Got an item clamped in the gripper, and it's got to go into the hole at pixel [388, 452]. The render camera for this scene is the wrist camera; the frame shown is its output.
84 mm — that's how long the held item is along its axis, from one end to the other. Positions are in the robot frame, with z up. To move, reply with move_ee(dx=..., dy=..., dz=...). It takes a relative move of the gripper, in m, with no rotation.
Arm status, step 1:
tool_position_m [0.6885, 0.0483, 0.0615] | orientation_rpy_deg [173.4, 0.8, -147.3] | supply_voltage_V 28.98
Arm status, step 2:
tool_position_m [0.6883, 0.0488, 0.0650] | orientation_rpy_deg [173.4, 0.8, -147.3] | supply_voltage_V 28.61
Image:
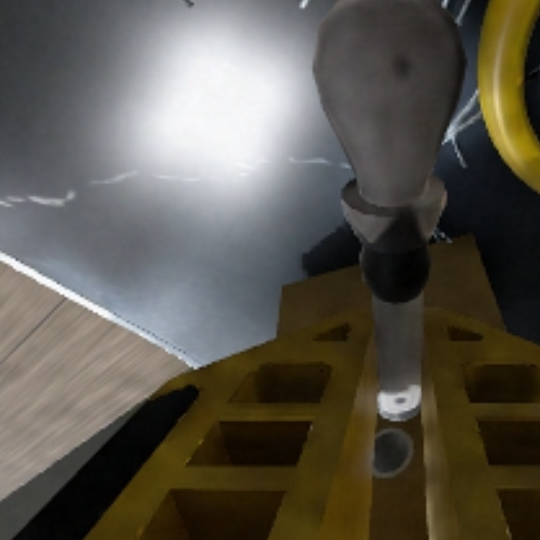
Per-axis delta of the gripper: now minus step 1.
[-0.0002, 0.0005, 0.0035]
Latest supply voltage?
28.61 V
